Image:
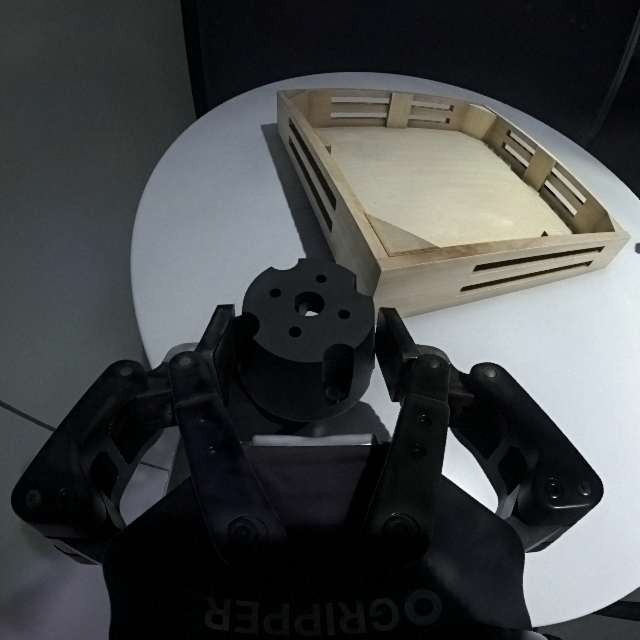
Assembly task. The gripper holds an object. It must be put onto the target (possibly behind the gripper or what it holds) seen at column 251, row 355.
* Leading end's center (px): (306, 355)
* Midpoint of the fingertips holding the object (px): (306, 318)
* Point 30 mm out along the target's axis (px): (240, 321)
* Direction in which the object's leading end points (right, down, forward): [-0.06, 0.59, 0.81]
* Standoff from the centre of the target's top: 3.0 mm
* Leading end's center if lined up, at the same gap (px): (250, 352)
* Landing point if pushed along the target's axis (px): (306, 358)
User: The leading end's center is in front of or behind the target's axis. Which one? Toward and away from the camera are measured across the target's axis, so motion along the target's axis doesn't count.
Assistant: In front
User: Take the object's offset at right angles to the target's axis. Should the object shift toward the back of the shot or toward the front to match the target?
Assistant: Toward the back
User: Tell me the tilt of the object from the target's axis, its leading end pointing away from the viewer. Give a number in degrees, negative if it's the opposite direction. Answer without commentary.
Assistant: -4
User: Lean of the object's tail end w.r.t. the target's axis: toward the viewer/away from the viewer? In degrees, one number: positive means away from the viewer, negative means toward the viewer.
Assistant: 4
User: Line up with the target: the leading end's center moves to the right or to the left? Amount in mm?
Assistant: Left, 25.1 mm
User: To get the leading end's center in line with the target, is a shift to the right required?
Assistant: No
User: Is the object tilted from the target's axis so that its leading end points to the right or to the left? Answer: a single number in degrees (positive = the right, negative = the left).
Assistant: -1
